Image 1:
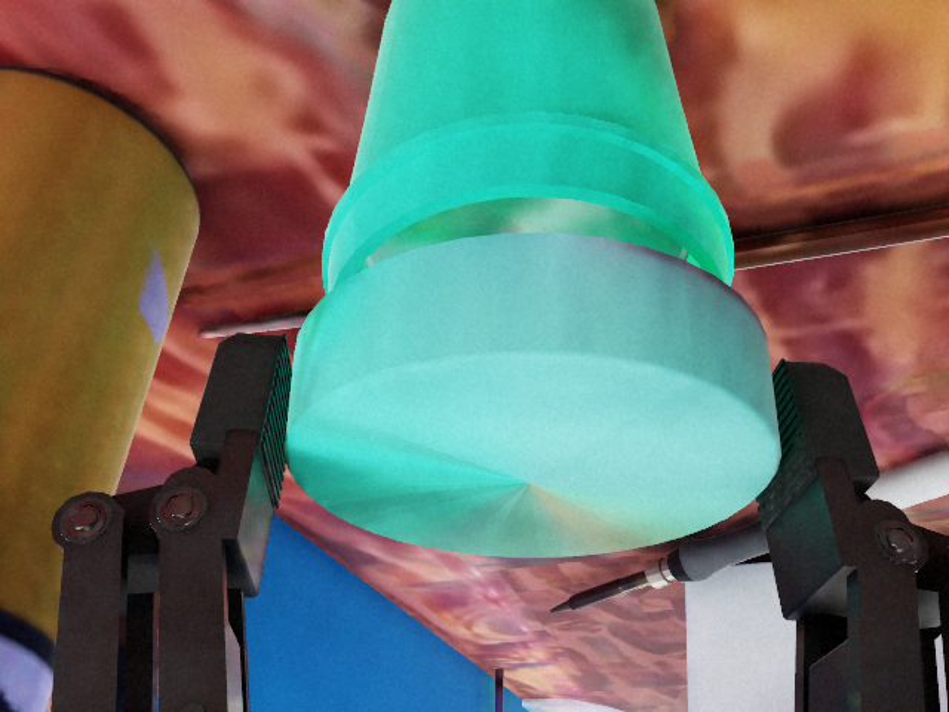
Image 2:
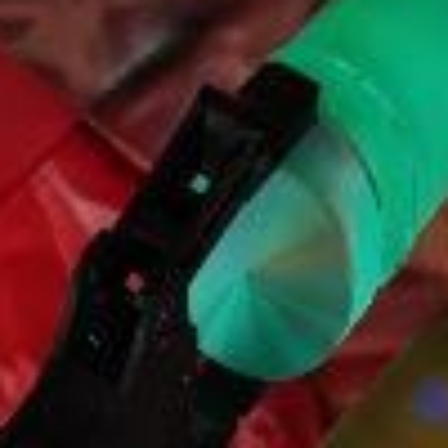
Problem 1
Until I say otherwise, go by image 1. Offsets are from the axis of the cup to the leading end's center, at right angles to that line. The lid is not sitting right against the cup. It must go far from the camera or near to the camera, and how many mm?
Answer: Far from the camera, by 1 mm.

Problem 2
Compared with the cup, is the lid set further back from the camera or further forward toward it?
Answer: Further forward

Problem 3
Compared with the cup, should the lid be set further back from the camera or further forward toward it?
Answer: Further back

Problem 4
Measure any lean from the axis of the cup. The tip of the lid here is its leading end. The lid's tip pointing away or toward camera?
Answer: toward

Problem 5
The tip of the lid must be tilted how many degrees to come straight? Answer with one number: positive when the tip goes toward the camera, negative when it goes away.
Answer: -6°

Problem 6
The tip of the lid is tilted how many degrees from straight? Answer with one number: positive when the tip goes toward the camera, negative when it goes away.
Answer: +6°
